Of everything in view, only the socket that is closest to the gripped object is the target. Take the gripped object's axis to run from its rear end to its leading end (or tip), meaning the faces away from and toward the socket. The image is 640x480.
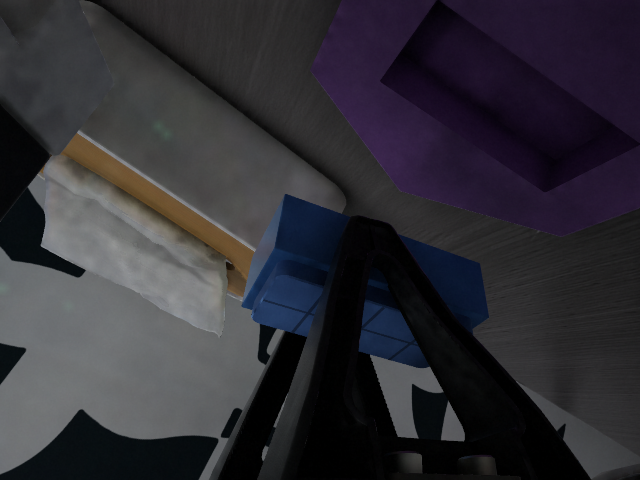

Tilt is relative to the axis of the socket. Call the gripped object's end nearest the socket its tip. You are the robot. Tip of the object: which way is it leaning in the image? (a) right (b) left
b
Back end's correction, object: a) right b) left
b
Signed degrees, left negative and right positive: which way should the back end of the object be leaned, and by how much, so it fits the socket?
-20°
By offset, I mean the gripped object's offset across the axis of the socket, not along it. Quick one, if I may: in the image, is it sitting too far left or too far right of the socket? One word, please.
left
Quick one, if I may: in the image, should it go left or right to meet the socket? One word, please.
right
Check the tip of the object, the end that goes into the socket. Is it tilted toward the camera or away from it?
Away from it
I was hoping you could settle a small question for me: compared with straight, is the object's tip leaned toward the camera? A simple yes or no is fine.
No
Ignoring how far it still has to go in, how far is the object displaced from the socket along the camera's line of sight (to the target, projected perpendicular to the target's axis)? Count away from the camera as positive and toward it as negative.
+30.1 mm
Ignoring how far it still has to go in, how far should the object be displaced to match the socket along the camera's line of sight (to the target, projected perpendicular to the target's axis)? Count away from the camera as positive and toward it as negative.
-30.1 mm
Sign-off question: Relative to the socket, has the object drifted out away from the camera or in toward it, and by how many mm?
Out away from the camera, 30.1 mm
